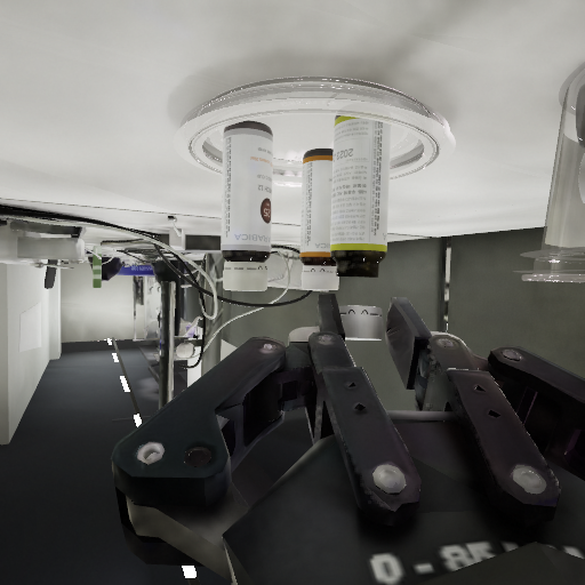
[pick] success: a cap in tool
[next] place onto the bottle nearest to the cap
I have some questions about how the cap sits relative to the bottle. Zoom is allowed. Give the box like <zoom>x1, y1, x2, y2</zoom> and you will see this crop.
<zoom>300, 260, 420, 380</zoom>
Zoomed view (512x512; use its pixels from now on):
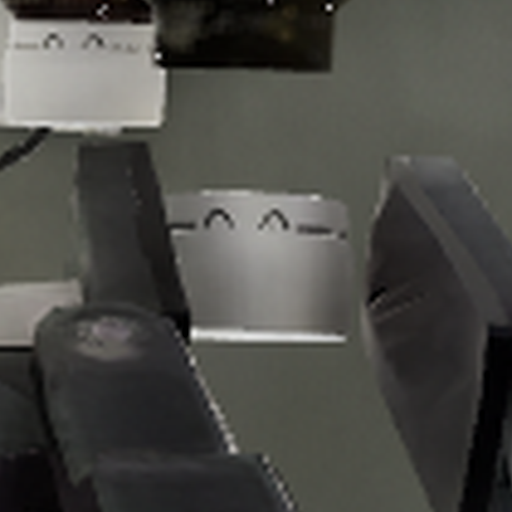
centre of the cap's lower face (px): [244, 203]
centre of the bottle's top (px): [242, 70]
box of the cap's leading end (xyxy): [142, 191, 346, 213]
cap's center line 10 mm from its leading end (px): [242, 301]
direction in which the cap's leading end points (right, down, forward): [0.04, -0.99, 0.14]
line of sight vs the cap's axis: 84°
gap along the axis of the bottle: 13.6 mm
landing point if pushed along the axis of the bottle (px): [248, 70]
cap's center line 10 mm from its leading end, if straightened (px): [240, 300]

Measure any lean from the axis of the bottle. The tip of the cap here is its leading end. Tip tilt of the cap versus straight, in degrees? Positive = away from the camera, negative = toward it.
+10°

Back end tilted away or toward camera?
toward
